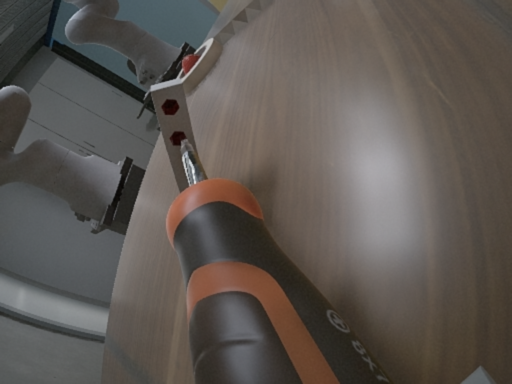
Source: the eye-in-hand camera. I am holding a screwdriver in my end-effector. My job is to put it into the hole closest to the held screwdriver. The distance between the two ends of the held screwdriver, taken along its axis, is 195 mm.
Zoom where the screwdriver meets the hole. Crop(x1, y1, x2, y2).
crop(130, 70, 230, 170)
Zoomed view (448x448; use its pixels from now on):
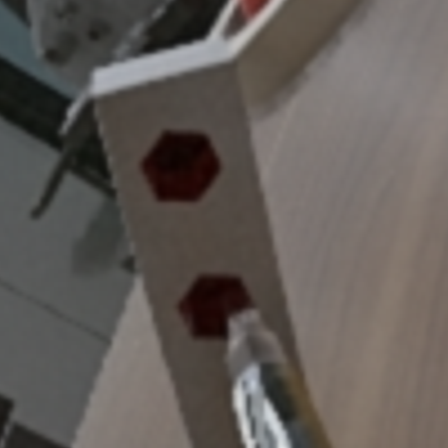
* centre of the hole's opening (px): (216, 307)
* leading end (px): (242, 317)
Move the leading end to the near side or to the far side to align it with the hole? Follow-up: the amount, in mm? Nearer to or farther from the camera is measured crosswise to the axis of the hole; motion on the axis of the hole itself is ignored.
far side, 2.8 mm
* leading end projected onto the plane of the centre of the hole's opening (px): (232, 283)
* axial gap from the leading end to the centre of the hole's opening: 12.9 mm
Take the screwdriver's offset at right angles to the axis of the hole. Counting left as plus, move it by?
3.1 mm
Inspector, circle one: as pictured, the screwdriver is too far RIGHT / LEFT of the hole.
Right
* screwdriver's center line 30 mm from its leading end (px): (276, 415)
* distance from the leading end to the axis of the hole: 4.2 mm
